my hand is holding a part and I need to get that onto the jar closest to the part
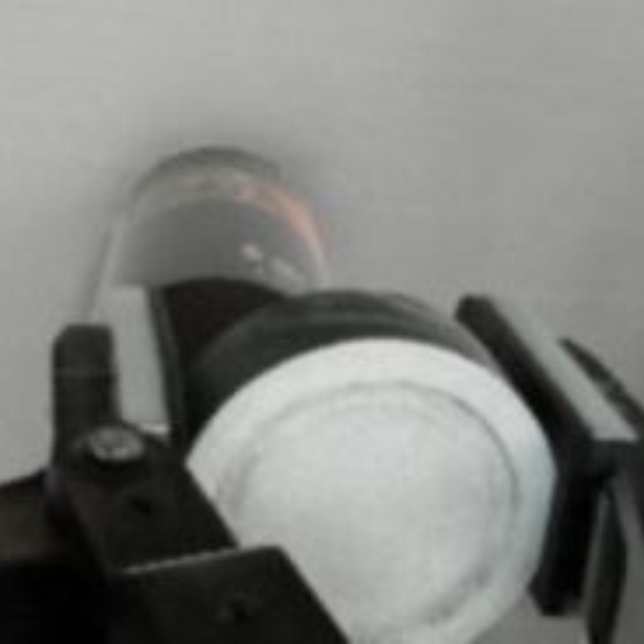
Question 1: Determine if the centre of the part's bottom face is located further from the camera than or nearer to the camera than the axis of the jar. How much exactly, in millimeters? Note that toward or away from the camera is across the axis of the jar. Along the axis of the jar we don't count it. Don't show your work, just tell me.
9.0 mm nearer

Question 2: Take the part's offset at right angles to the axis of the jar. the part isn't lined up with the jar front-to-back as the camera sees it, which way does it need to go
back, away from the camera

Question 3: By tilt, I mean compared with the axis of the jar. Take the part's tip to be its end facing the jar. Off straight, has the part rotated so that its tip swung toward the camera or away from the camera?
Toward the camera

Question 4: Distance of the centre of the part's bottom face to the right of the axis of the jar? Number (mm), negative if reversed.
14.5

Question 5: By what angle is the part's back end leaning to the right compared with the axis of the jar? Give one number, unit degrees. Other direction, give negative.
8

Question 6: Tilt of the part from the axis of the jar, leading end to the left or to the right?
left

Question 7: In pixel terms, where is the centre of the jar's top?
x=215, y=414

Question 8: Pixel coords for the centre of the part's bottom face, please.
x=335, y=452

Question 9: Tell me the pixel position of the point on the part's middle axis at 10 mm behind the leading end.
x=358, y=503

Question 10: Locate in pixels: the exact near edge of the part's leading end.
x=326, y=290

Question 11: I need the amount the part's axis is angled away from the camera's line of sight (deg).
35

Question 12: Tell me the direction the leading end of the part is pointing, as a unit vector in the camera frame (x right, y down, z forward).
[-0.04, -0.32, 0.95]

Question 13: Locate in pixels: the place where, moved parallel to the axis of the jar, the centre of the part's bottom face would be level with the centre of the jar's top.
x=313, y=346

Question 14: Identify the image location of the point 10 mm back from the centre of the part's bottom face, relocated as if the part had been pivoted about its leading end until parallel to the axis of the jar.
x=344, y=493

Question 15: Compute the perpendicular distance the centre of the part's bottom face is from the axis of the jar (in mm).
17.0
